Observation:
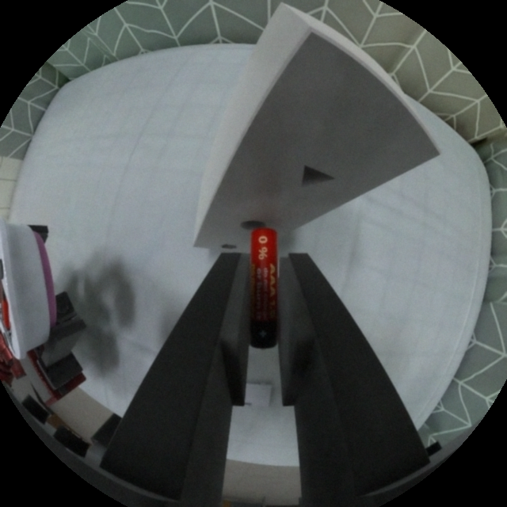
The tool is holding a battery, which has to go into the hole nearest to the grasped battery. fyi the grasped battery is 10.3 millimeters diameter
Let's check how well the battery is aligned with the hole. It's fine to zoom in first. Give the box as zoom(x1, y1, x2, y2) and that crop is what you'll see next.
zoom(170, 180, 330, 340)
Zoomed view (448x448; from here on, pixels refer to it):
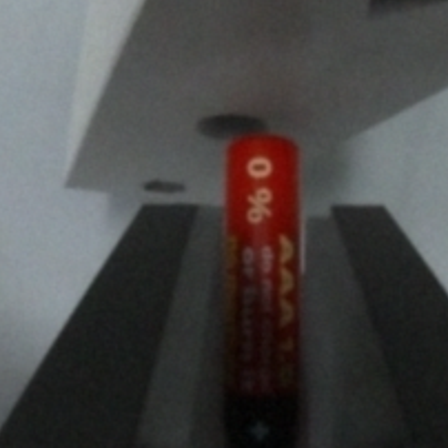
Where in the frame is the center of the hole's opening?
[233, 128]
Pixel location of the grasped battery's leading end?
[262, 143]
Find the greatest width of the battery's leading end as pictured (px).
74
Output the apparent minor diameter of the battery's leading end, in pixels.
25
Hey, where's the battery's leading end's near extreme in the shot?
[264, 130]
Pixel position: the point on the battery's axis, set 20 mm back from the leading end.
[262, 288]
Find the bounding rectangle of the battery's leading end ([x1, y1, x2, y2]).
[225, 130, 299, 155]
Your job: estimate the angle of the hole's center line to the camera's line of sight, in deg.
69
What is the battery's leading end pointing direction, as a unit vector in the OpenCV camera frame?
[0.01, -0.97, 0.23]
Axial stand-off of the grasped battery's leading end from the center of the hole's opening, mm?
2 mm
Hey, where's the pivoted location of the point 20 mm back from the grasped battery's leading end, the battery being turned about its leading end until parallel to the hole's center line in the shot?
[259, 289]
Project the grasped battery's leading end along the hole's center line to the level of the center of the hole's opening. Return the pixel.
[263, 128]
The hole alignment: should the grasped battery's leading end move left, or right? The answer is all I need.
left
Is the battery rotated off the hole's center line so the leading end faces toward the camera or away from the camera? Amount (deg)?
1 degree away
